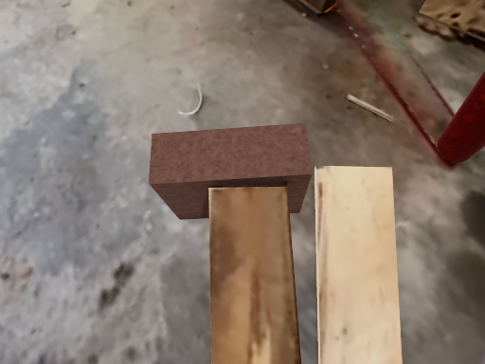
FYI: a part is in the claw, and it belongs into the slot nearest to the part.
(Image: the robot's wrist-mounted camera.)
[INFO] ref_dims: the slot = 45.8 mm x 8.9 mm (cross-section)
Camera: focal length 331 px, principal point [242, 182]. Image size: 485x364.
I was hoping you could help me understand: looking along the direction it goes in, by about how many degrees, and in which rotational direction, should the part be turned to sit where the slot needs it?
3° counterclockwise

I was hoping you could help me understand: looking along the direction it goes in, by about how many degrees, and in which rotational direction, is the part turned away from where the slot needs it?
3° clockwise
